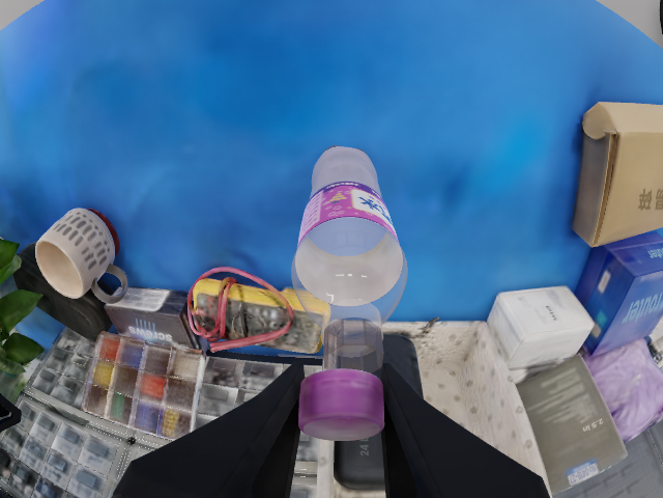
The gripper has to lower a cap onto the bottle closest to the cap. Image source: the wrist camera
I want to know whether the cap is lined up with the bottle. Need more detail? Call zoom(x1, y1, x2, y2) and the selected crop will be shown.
zoom(260, 300, 420, 460)
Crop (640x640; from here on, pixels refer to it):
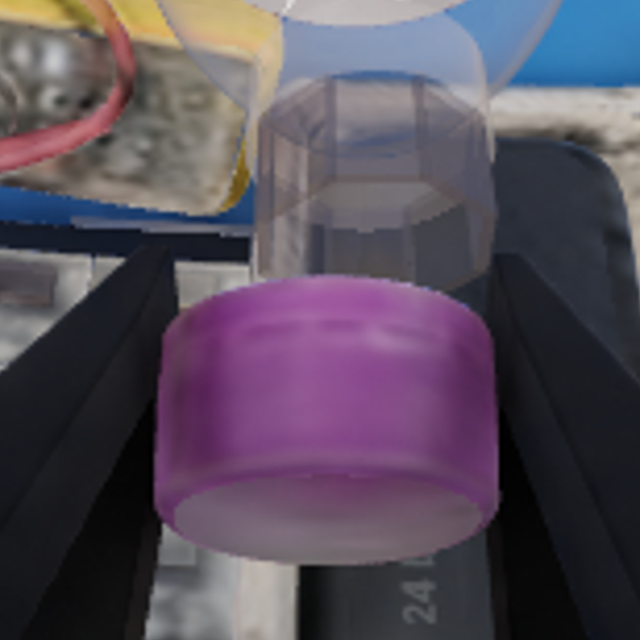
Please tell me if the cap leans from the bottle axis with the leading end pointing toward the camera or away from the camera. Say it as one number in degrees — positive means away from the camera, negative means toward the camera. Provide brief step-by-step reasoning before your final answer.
Leading end at (327, 352)
10 mm back along its center line: (327, 451)
If it were straight, that would be at (327, 447)
The difference has a component of 4.6 px away from the camera
At about 4.94 px/mm, that's 4.6 / 4.94 = 0.9 mm
Its rear end leans asin(0.9 / 10) = 5° that way, so its leading end points toward the camera
Answer: -5
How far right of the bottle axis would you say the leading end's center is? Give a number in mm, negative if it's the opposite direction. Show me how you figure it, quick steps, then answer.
Leading end at (327, 352), bottle at (374, 247)
Gap along the axis ≈ 12.0 mm
Pushed straight on, it lands at (326, 249)
Its miss has a component of 48.3 px left
Scale that way ≈ 10.28 px/mm
Offset = 48.3 / 10.28 = 4.7 mm
Answer: -4.7
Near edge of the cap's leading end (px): (322, 273)
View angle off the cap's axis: 64°
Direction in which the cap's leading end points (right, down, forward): [0.02, -0.62, 0.79]
